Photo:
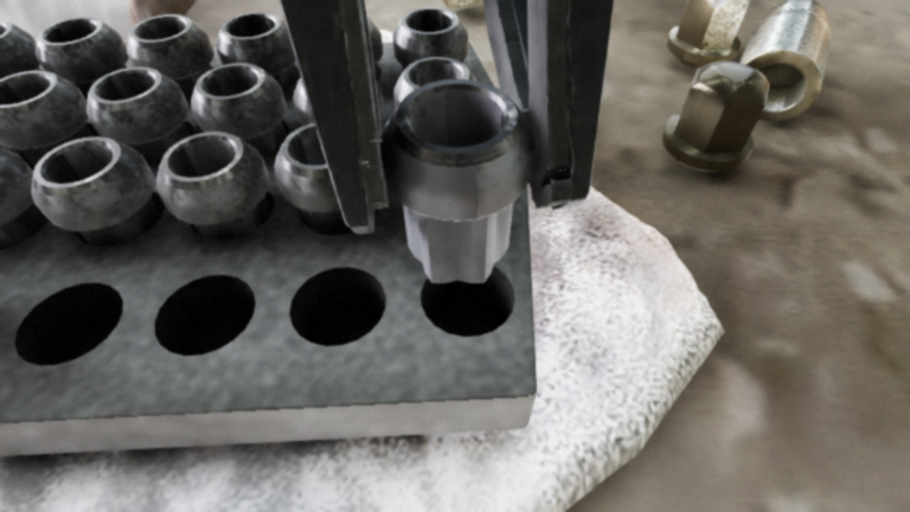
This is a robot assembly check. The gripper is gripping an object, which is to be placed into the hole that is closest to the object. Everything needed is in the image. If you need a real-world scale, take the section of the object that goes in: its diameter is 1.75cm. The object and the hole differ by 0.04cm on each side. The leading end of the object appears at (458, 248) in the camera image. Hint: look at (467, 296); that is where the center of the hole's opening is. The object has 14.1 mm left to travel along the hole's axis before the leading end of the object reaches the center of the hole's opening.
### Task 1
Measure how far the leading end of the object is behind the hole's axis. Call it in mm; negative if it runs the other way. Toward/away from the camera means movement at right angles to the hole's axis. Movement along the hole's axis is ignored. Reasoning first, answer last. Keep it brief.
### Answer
Lower end at (458, 248), hole at (467, 296)
Gap along the axis ≈ 14.1 mm
Pushed straight in, it lands at (459, 295)
Its miss has a component of 0.9 px away from the viewer
Scale that way ≈ 4.18 px/mm
Offset = 0.9 / 4.18 = 0.2 mm
Answer: 0.2

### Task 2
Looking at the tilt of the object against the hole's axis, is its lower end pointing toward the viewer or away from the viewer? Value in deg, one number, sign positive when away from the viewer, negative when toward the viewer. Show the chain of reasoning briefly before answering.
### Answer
If it were straight, the object would be seen about 40° from end-on
It's seen about 39° from end-on
Its top leans 40 - 39 = 1° toward the viewer, so its lower end points away from the viewer
Answer: 1

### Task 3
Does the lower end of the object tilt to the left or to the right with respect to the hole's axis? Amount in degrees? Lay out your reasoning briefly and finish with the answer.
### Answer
Lower end at (458, 248)
20 mm back along its center line: (457, 161)
If it were straight, that would be at (456, 159)
The difference has a component of 0.5 px to the right
At about 6.91 px/mm, that's 0.5 / 6.91 = 0.1 mm
Its top leans asin(0.1 / 20) = 0° that way
Answer: 0°

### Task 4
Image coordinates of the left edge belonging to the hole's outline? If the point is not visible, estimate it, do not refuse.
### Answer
(420, 296)

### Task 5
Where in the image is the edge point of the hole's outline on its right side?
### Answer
(515, 296)

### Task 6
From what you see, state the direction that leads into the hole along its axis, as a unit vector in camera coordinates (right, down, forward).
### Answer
[0.01, 0.64, 0.77]

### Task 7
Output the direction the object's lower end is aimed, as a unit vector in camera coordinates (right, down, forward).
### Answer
[0.01, 0.62, 0.79]
